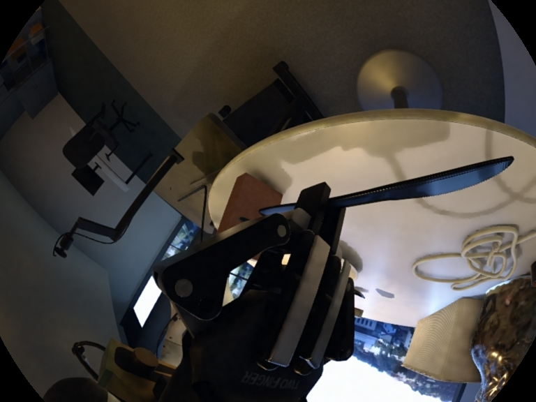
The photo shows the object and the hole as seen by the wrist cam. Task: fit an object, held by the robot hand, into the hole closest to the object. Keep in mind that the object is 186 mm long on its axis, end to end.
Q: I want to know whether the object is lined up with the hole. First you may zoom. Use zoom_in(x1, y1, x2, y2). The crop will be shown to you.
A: zoom_in(210, 150, 310, 250)
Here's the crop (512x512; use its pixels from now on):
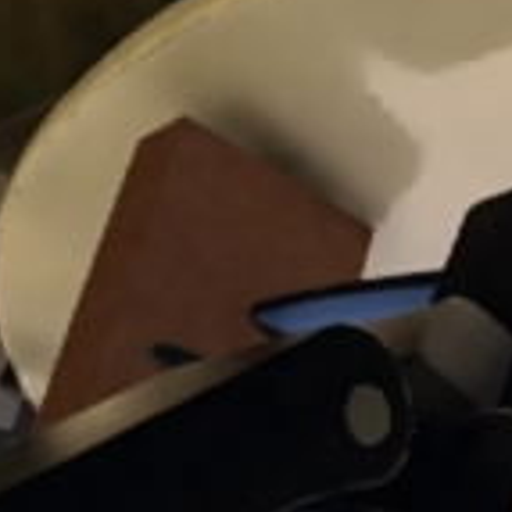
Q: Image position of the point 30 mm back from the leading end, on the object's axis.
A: [380, 315]
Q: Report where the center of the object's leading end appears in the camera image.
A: [271, 333]
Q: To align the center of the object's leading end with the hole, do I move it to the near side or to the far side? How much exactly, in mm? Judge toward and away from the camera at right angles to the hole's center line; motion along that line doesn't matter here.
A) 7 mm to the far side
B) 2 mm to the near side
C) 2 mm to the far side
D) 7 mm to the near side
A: B
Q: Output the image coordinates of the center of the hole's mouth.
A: [200, 373]
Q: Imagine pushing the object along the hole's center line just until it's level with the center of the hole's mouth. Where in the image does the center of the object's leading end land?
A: [207, 344]
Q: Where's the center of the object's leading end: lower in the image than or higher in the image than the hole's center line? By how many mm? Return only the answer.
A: Higher, 6 mm
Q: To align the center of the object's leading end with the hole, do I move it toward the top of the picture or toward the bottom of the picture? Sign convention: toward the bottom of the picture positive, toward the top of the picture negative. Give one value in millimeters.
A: 6
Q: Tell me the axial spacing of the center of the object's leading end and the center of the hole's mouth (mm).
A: 22 mm
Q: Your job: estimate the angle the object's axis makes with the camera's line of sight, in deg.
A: 35°
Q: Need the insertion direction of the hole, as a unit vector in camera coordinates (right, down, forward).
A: [-0.58, 0.15, 0.80]
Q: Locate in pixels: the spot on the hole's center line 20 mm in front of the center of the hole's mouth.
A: [257, 366]
